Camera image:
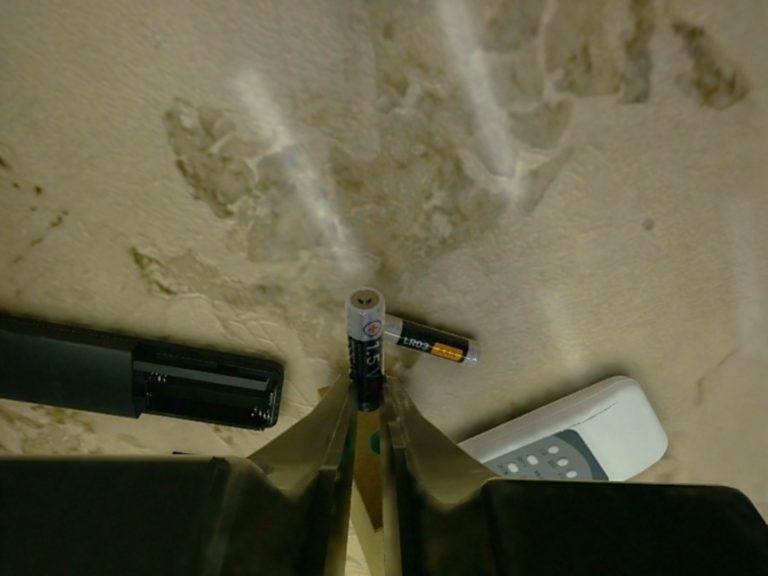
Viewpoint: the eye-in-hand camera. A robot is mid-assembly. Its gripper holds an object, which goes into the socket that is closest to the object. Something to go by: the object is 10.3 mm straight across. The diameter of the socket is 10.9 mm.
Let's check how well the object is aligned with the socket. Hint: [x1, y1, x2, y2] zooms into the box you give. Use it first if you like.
[240, 270, 470, 500]
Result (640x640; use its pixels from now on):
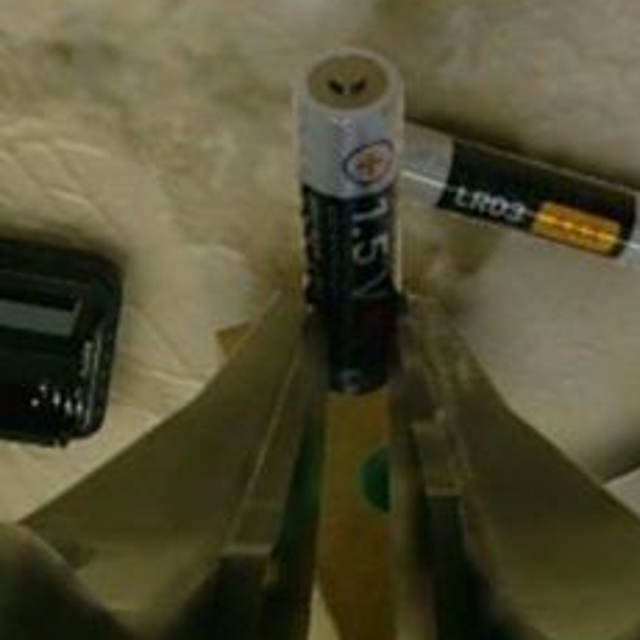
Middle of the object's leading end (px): (353, 360)
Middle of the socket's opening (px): (403, 479)
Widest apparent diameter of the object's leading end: 90 px
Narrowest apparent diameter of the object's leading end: 74 px
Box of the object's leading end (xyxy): [309, 324, 398, 398]
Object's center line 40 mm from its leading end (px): (348, 105)
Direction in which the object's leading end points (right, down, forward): [-0.01, 0.76, 0.65]
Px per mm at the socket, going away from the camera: 6.5
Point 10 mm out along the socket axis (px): (404, 424)
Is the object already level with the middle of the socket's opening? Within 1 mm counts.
No
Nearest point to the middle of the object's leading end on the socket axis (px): (406, 346)
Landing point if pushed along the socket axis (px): (354, 494)
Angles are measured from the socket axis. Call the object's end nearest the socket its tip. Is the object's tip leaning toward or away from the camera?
It's leaning away from the camera.
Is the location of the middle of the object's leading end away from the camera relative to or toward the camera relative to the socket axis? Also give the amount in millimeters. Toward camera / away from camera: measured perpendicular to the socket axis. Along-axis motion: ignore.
Toward, 2.3 mm
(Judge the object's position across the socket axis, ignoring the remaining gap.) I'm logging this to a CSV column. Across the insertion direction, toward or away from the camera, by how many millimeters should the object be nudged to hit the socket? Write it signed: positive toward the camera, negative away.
-2.3
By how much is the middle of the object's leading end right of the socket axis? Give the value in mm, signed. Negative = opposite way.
-6.1
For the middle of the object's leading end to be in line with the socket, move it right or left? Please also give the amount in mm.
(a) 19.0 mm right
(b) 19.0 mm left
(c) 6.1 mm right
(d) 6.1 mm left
c
